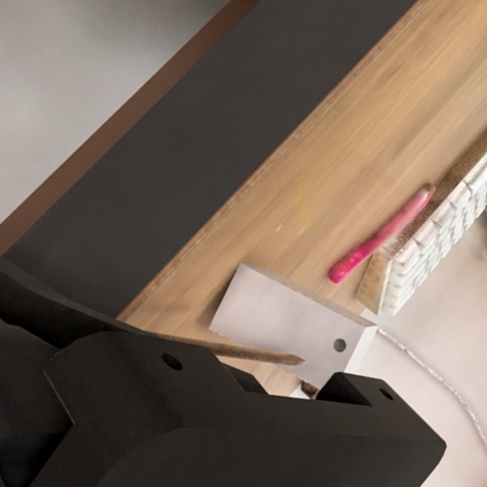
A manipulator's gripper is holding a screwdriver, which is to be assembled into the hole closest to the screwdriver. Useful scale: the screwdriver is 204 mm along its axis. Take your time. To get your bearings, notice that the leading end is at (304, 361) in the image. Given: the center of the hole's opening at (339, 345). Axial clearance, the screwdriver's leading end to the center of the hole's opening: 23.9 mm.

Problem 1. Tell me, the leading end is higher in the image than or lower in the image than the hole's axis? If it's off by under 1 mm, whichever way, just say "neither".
lower
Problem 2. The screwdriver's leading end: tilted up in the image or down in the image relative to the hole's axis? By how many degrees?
8° down
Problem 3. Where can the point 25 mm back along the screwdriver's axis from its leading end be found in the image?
(267, 356)
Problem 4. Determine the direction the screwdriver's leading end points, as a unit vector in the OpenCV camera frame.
[0.52, 0.24, 0.82]
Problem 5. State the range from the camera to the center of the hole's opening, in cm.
30.0 cm
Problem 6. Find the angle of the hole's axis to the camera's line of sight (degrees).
10
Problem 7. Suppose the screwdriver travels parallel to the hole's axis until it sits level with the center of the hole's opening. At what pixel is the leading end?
(317, 358)
